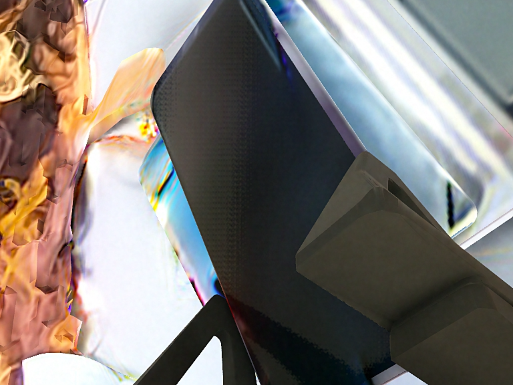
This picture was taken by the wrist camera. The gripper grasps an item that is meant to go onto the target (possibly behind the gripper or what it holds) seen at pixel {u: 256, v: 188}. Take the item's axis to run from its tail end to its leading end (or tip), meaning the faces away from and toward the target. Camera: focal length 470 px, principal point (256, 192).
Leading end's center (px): (268, 176)
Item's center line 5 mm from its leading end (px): (259, 175)
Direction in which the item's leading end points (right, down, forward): [0.69, 0.10, 0.71]
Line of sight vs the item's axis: 43°
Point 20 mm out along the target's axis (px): (227, 189)
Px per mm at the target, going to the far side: 1.6
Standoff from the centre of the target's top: 23.9 mm
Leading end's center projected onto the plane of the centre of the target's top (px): (302, 176)

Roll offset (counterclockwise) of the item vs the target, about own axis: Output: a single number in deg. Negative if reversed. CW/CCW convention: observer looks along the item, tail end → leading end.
-1

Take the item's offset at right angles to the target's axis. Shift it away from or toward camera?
Away

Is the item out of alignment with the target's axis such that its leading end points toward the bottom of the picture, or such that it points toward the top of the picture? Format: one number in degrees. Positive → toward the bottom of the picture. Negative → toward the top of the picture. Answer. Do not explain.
8

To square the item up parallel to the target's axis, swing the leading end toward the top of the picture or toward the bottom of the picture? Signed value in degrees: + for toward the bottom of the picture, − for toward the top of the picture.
-8

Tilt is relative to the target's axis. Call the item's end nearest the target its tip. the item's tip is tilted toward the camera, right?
yes
